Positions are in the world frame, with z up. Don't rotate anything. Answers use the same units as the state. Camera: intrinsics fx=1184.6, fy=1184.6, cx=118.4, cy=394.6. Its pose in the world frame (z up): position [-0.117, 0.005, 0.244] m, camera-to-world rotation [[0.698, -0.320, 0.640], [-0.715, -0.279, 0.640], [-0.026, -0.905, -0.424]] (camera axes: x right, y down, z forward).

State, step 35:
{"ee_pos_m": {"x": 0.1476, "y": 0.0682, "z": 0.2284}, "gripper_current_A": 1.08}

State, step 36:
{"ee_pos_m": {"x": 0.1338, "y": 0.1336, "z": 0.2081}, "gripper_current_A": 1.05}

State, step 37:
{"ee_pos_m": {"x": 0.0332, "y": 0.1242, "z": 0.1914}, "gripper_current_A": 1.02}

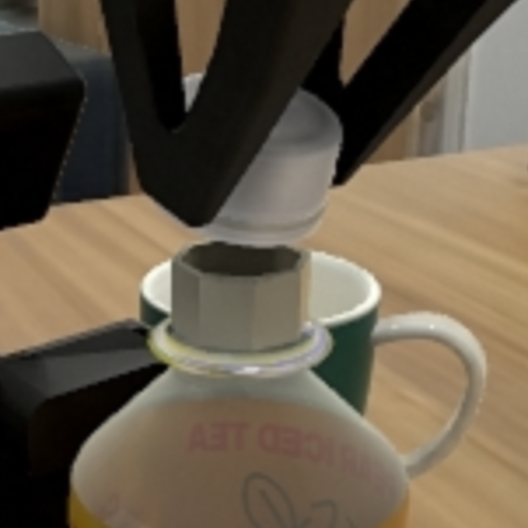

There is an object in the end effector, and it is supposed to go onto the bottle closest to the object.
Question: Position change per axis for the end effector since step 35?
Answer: {"x": -0.1144, "y": 0.0560, "z": -0.0370}

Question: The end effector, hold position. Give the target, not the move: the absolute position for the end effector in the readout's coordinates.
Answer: {"x": 0.0332, "y": 0.1242, "z": 0.1914}
